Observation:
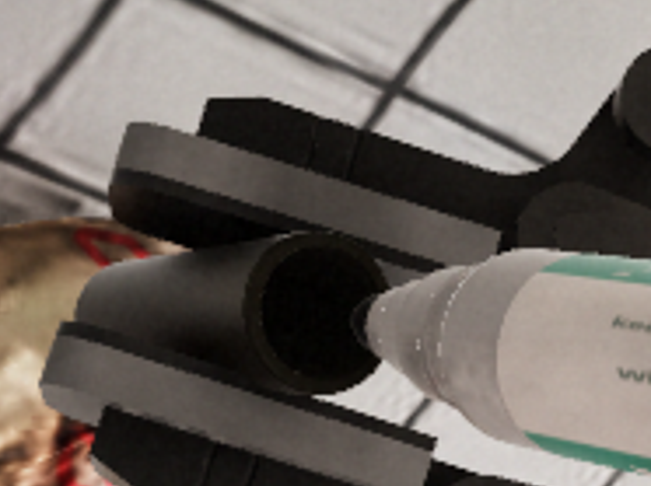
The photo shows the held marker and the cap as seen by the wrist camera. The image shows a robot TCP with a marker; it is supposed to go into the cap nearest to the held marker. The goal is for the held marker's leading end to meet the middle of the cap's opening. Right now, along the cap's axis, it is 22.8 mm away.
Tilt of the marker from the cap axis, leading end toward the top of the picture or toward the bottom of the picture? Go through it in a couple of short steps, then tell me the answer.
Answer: Leading end at [356, 319]
30 mm back along its center line: [538, 349]
If it were straight, that would be at [542, 309]
The difference has a component of 39.9 px toward the bottom of the picture
At about 12.66 px/mm, that's 39.9 / 12.66 = 3.2 mm
Its tail end leans asin(3.2 / 30) = 6° that way, so its leading end points toward the top of the picture
So: Up

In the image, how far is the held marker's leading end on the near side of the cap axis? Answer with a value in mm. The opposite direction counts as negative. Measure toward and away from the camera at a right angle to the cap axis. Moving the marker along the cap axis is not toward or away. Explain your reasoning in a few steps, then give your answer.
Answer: Leading end at [356, 319], cap at [323, 313]
Gap along the axis ≈ 22.8 mm
Pushed straight in, it lands at [237, 325]
Its miss has a component of 86.8 px to the near side
Scale that way ≈ 9.67 px/mm
Offset = 86.8 / 9.67 = 9.0 mm
So: 9.0

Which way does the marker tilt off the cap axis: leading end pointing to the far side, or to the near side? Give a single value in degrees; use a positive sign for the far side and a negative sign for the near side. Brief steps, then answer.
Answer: If it were straight, the marker would be seen about 29° from end-on
It's seen about 28° from end-on
Its tail end leans 29 - 28 = 1° to the near side, so its leading end points to the far side
So: 1
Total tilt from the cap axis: 6 degrees
